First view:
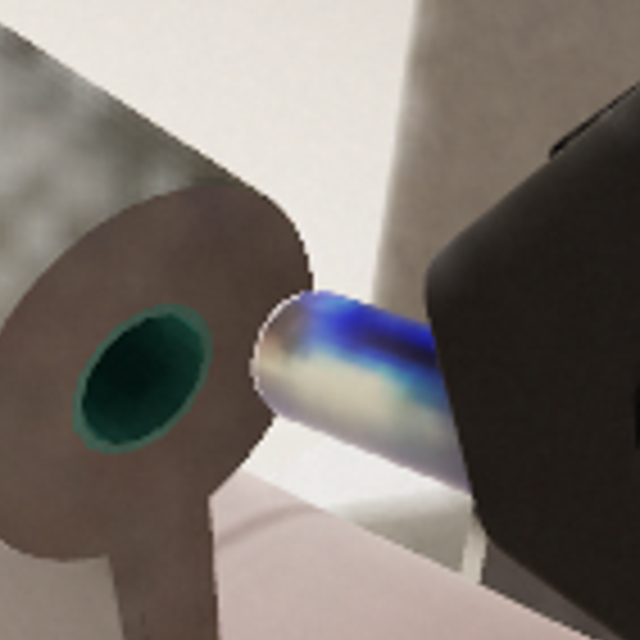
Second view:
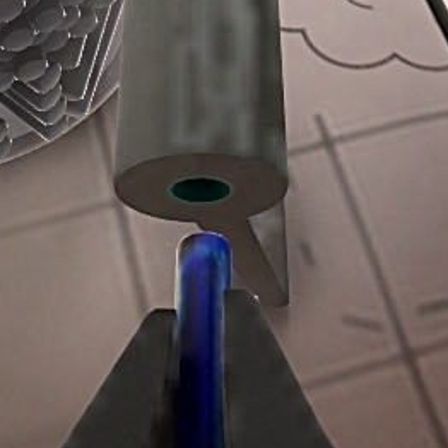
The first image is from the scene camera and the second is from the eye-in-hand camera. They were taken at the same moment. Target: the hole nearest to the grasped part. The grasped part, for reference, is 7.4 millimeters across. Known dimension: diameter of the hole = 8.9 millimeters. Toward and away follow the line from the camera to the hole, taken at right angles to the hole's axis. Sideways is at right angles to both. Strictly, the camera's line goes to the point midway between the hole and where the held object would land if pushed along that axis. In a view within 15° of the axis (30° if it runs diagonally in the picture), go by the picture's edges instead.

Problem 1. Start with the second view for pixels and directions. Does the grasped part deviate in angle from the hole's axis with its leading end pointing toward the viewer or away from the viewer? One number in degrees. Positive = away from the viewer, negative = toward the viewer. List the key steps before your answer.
If it were straight, the grasped part would be seen about 70° from end-on
It's seen about 56° from end-on
Its tail end leans 70 - 56 = 14° toward the viewer, so its leading end points away from the viewer
Final answer: 14

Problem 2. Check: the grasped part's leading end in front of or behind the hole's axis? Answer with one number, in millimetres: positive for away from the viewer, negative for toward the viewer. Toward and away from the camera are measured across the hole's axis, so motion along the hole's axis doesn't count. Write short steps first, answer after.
The second view: leading end at (203,245), hole at (200,190)
The first view: leading end at (299,351), hole at (143,380)
Let g be the gap along the axis, d the offset away from the second view's camera, and s the offset to the right in the second view
s ≈ 0.5 mm
In the second view it looks 7.3 mm out along the axis: 0.92 g + 0.4 d = 7.3
In the first view it looks -6.5 mm across the axis (down is positive): 0.72 d - 0.69 s = -6.5
Solving: g = 11.7 mm, d = -8.5 mm
Final answer: -8.5
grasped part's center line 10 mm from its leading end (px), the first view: (432,401)
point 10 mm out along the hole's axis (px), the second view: (200,255)
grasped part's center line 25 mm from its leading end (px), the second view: (203,428)
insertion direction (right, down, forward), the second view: [0.00, -0.83, 0.56]
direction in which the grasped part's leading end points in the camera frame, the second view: [0.00, -0.66, 0.75]
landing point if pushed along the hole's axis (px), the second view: (204,166)
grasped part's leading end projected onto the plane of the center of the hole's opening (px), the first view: (166,256)

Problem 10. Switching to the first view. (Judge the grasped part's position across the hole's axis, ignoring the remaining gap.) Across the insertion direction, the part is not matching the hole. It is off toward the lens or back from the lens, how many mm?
Toward the lens, 5.4 mm.

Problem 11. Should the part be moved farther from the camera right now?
Yes
